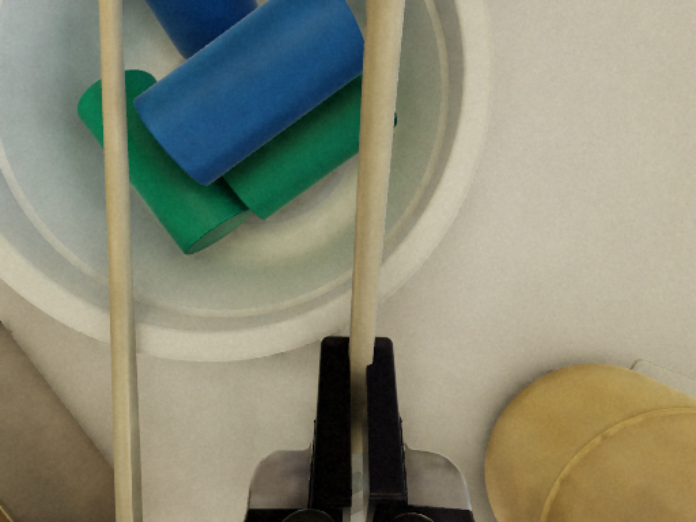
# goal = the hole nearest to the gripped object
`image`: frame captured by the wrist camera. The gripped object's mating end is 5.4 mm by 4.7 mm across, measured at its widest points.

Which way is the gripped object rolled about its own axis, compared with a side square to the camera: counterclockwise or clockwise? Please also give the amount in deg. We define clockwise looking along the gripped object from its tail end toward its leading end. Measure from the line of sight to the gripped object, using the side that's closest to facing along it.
10° counterclockwise
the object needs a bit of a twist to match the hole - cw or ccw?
ccw
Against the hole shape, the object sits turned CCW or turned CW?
CW
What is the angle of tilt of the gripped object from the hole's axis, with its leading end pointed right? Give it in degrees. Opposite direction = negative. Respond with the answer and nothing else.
-1
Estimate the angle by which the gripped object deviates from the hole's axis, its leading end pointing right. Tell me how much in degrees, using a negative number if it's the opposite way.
-1
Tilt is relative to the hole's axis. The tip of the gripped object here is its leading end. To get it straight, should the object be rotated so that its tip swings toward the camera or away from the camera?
Toward the camera
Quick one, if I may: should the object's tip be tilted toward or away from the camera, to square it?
Toward
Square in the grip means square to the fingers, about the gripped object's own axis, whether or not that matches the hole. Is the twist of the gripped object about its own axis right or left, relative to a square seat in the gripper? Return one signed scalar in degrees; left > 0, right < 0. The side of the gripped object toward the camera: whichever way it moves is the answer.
-6
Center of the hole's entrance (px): (354, 483)
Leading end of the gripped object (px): (354, 446)
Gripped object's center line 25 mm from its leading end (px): (358, 387)
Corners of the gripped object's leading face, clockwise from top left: (344, 439), (362, 438), (364, 453), (345, 455)
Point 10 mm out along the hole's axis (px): (355, 458)
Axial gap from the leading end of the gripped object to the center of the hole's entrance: 14.6 mm
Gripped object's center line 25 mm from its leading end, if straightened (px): (358, 375)
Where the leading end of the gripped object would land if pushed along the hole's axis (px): (352, 482)
